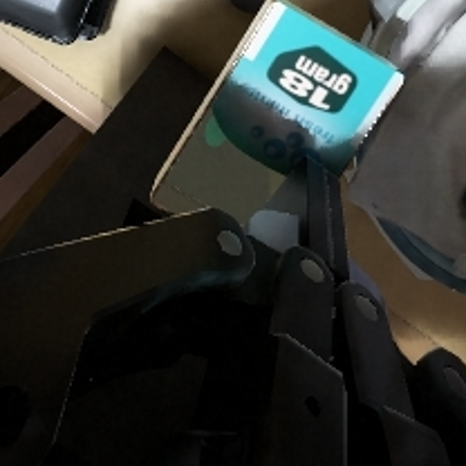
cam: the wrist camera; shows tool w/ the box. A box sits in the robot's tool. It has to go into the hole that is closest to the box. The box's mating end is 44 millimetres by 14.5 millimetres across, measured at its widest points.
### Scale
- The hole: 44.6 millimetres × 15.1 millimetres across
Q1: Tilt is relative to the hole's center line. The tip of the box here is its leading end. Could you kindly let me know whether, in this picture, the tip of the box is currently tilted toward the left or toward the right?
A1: The tip is tilted toward the right.
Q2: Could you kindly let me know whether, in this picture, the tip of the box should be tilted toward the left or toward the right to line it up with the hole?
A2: The tip should be tilted toward the left.
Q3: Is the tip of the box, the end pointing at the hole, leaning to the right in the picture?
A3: Yes
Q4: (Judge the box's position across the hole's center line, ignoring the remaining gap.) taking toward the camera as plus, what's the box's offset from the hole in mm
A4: -3.2 mm
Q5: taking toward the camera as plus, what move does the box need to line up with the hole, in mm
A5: +3.2 mm
